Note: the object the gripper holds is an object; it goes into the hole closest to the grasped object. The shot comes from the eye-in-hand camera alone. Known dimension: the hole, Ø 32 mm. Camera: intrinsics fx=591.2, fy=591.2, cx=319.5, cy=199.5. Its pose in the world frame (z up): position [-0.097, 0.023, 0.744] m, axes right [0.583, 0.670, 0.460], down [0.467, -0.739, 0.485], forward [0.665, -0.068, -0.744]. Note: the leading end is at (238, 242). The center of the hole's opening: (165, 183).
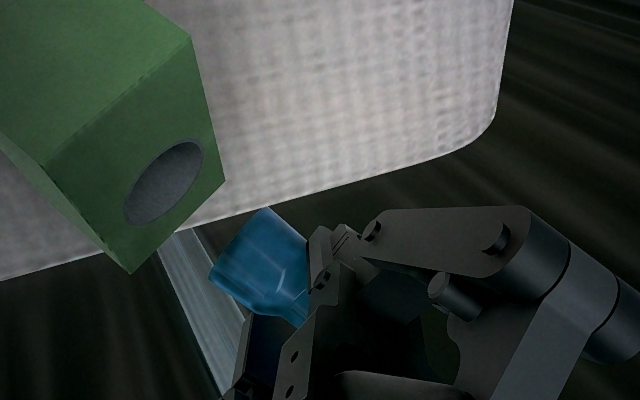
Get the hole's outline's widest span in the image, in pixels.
100 px
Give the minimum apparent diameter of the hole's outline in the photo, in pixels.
45 px
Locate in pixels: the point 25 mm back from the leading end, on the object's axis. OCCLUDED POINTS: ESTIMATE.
(301, 292)
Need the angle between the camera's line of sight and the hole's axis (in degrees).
63.5°
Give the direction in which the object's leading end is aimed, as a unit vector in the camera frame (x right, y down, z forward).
[-0.79, -0.61, 0.07]
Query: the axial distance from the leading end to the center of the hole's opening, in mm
31.7 mm
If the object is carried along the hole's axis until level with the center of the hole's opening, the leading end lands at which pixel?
(165, 183)
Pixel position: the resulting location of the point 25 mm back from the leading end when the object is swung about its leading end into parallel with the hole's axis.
(299, 292)
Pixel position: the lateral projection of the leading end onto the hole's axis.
(238, 242)
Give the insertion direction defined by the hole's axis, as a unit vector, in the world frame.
[-0.56, -0.10, -0.82]
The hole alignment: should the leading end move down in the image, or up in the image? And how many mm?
Up, 0.1 mm
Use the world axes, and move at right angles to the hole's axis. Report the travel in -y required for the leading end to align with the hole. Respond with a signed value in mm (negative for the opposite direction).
-0.1
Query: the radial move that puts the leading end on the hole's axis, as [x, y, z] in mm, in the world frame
[0.0, 0.1, 0.0]
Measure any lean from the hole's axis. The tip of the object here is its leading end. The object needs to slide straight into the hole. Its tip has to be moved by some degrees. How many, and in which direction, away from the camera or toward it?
10.2 degrees, away from the camera.
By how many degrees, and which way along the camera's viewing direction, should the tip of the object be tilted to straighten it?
10.2° away from the camera
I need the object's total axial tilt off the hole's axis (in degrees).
10.3°
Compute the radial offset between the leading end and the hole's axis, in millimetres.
0.1 mm
